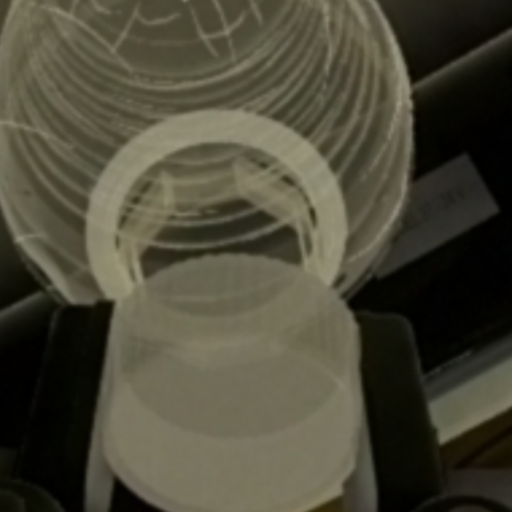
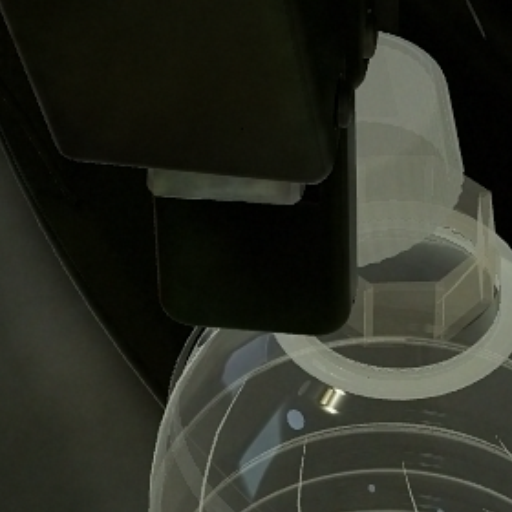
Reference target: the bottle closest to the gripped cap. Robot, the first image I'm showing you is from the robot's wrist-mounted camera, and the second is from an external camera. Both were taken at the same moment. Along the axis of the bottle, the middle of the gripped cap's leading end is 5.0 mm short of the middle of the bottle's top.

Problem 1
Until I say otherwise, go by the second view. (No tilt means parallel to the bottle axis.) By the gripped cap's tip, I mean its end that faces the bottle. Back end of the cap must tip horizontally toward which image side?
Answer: Right

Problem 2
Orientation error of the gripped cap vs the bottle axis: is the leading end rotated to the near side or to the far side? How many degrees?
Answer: near side, 6°

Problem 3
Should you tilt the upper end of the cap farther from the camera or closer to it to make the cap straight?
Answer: closer

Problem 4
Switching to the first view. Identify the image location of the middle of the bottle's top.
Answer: [223, 281]

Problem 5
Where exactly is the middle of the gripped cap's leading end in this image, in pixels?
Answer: [233, 356]

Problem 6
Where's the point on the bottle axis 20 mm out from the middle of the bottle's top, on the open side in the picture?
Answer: [237, 370]

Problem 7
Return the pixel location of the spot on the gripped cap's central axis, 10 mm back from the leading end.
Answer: [232, 415]

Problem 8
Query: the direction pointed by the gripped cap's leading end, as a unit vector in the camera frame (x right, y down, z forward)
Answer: [0.01, -0.43, 0.90]

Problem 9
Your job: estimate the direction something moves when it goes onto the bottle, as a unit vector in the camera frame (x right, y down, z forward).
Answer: [-0.07, -0.27, 0.96]

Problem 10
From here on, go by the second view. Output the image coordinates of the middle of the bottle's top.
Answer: [400, 221]

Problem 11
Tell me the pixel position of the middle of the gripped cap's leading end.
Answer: [340, 189]

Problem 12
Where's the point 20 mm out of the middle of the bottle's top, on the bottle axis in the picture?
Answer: [403, 98]

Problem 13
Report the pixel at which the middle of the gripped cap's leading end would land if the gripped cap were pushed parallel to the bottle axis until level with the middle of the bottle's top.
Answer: [340, 219]

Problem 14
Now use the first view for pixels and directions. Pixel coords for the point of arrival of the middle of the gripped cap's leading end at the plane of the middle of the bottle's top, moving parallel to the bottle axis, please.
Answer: [230, 334]

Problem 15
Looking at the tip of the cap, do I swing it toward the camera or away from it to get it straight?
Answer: Away

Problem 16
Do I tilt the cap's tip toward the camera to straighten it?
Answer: No.
